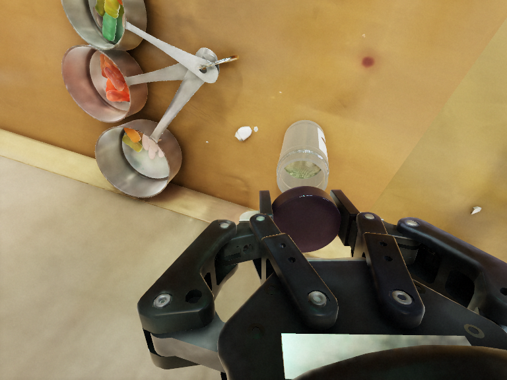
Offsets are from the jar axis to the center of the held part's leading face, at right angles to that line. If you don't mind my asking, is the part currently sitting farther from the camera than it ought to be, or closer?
farther
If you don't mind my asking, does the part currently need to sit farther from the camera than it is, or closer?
closer
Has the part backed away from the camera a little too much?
Yes
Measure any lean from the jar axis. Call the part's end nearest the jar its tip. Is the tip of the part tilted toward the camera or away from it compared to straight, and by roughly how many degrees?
Away from the camera, 4.7°
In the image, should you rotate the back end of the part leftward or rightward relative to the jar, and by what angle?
Leftward, 11.0°
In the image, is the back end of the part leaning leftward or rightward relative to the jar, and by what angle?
Rightward, 11.0°
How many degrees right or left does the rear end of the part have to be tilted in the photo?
11.0° left.
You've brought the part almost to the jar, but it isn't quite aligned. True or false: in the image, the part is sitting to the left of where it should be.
False
